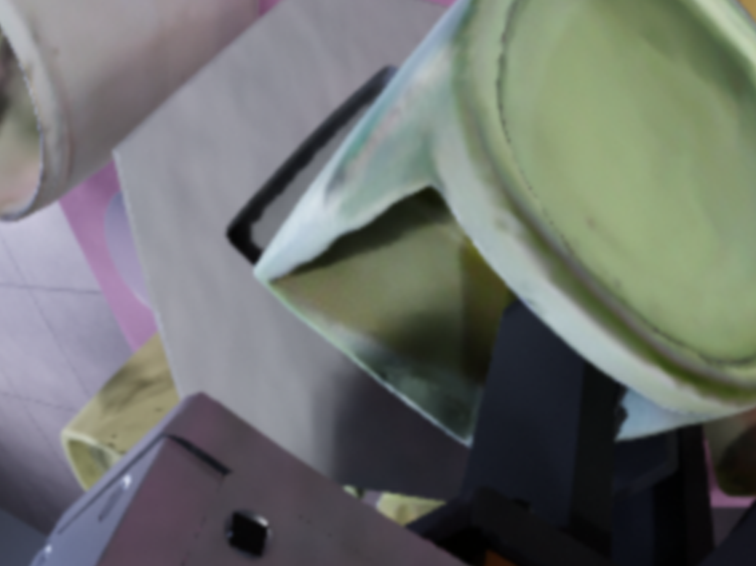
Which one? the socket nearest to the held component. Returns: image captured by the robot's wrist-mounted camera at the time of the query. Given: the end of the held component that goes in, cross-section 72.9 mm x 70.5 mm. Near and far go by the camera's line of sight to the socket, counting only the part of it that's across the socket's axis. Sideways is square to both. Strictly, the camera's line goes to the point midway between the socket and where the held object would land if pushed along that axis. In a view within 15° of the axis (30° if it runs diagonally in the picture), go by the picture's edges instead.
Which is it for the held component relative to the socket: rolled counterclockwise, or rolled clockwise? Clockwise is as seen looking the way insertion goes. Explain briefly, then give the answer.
Across its leading end, its midline runs from [323, 168] to [527, 345]
Matched to the socket, that would run from [330, 159] to [522, 354]
So it's rolled about 5° counterclockwise
Answer: counterclockwise

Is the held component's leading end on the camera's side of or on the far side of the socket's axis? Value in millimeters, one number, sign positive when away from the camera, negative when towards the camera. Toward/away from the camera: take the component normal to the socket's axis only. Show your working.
Leading end at [428, 261], socket at [403, 230]
Gap along the axis ≈ 30.5 mm
Pushed straight in, it lands at [399, 276]
Its miss has a component of 27.4 px towards the camera
Scale that way ≈ 3.36 px/mm
Offset = 27.4 / 3.36 = 8.2 mm
Answer: -8.2

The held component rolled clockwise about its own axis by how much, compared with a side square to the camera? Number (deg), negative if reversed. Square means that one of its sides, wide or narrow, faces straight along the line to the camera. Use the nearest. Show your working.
Across its leading end, its midline runs from [323, 168] to [527, 345]
Square to the camera, that would run from [368, 136] to [491, 386]
So it's rolled about 27° counterclockwise
Answer: -27

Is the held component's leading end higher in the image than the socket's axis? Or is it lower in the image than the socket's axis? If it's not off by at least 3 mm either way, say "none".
lower

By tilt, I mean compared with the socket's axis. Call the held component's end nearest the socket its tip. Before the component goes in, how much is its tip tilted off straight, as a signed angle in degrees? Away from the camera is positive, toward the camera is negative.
-16°

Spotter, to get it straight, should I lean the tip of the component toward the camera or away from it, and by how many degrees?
Away from the camera, 16°
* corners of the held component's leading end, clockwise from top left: [393, 82], [574, 250], [471, 453], [241, 271]
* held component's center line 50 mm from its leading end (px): [554, 200]
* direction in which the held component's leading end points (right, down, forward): [-0.58, 0.37, 0.72]
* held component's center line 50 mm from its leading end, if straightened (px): [501, 225]
